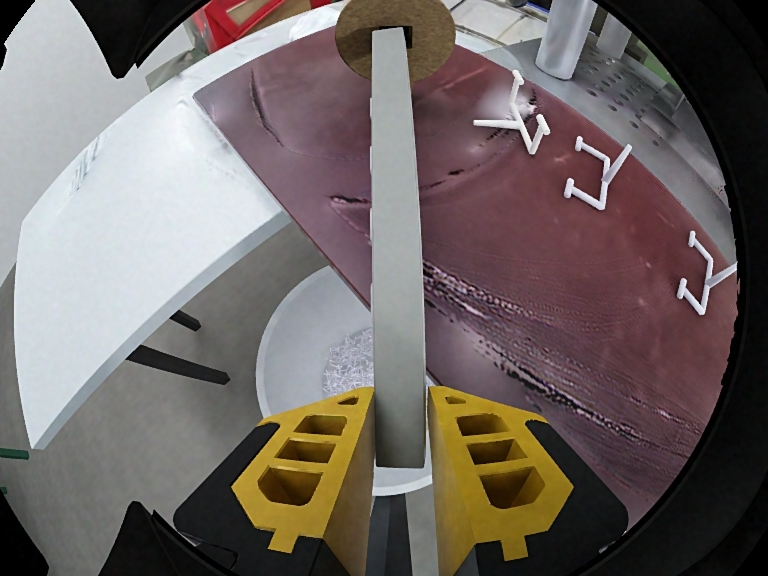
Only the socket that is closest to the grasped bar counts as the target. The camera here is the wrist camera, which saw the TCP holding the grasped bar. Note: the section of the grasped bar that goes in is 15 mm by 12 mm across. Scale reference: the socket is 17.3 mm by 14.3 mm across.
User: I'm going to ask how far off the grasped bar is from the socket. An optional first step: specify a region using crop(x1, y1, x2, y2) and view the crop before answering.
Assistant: crop(350, 0, 450, 100)
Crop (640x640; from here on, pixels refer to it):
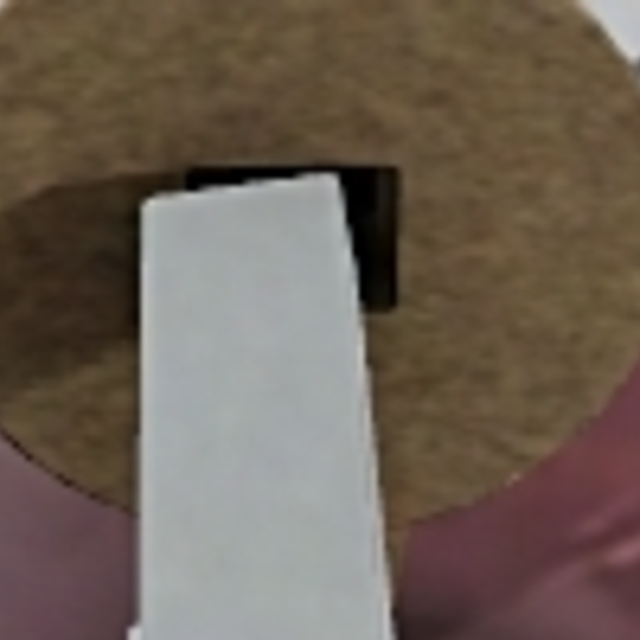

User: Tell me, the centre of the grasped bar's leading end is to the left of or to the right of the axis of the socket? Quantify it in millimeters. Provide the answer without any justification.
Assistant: 3.2 mm left

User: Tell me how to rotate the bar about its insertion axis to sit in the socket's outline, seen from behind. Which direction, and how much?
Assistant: Clockwise, 8 degrees

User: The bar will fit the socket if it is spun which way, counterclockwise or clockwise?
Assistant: clockwise

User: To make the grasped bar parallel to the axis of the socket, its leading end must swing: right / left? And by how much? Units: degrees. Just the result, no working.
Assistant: 1 deg left

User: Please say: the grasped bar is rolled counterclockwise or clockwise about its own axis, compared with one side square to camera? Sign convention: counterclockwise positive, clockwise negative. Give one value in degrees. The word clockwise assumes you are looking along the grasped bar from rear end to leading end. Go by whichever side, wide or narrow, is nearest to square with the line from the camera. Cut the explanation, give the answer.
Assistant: 7

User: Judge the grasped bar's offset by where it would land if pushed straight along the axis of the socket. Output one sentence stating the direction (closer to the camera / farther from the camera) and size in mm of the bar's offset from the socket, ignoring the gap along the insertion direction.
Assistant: The bar is 3.6 mm closer to the camera.

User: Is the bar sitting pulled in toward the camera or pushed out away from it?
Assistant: Pulled in toward the camera, 3.6 mm.

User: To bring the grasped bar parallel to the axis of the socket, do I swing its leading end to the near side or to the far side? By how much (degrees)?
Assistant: 13 deg to the far side

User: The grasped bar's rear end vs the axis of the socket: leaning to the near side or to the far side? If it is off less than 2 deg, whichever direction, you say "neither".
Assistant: Far side
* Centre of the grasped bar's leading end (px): x=251, y=239
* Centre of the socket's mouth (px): x=292, y=240
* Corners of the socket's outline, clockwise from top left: x=182, y=169, x=400, y=165, x=397, y=312, x=189, y=315
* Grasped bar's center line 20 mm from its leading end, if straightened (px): x=259, y=335
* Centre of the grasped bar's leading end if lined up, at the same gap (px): x=297, y=274
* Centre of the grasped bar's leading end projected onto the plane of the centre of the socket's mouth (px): x=248, y=206
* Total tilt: 13 deg
